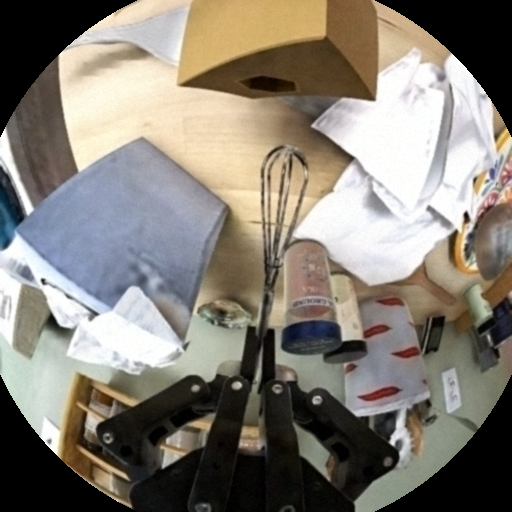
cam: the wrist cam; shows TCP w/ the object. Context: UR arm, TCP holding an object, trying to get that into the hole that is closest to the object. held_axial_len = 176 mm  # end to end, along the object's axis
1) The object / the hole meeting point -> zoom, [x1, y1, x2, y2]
[200, 60, 480, 340]
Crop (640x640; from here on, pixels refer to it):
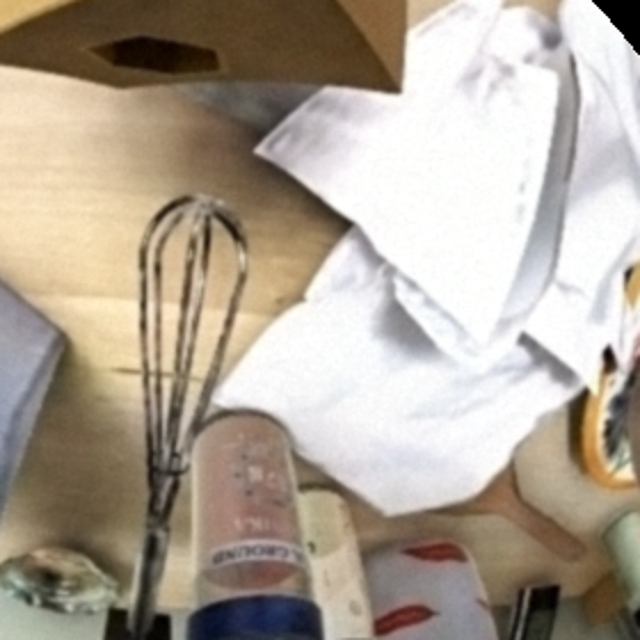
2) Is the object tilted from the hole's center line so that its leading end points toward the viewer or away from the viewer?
away
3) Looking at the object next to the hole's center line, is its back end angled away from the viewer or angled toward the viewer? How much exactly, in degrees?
toward, 4°
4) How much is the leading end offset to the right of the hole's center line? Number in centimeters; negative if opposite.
0.98
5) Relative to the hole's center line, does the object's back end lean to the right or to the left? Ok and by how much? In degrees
0°
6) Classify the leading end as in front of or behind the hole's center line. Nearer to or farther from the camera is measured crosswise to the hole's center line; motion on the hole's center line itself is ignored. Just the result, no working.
in front
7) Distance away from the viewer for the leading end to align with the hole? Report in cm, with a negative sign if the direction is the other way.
0.44
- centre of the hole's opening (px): (157, 57)
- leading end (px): (205, 195)
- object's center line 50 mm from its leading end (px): (165, 468)
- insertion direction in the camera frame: [0.09, -0.83, -0.55]
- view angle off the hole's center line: 73°
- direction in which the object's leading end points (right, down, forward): [0.10, -0.87, -0.49]
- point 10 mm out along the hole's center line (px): (152, 110)
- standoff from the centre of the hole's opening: 2.38 cm
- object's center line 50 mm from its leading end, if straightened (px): (166, 459)
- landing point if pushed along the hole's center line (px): (221, 57)
